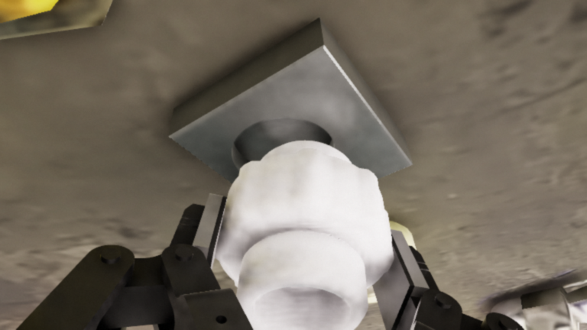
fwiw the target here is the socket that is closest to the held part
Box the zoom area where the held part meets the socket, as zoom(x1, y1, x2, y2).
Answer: zoom(120, 10, 440, 330)
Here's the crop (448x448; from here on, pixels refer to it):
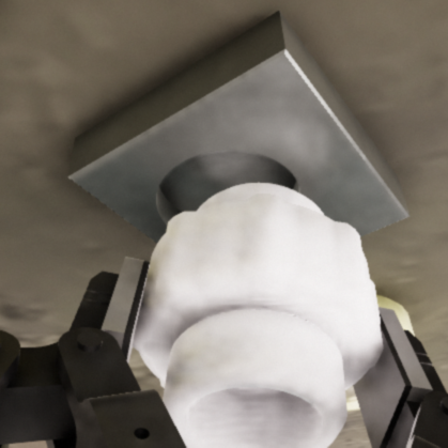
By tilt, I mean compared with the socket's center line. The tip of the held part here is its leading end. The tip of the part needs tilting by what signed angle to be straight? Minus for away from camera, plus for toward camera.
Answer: +8°
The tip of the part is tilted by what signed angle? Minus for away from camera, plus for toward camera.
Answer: -8°
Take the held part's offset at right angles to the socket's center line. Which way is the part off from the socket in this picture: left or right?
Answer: right
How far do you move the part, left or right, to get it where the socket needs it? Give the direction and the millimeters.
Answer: 9 mm left
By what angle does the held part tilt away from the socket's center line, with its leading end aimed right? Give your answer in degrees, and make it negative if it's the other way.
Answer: 5
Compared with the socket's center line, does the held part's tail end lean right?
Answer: No
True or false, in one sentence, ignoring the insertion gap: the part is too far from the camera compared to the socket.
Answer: True, it is too far from the camera.
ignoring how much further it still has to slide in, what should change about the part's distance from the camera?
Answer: make it closer
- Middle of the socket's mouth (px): (228, 202)
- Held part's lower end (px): (259, 232)
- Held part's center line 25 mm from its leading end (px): (257, 293)
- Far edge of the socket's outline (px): (232, 246)
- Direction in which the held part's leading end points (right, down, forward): [0.04, -0.67, 0.74]
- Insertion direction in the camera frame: [-0.05, -0.76, 0.64]
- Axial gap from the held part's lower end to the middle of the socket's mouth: 8 mm
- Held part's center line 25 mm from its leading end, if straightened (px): (265, 301)
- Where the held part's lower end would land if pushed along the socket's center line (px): (257, 211)
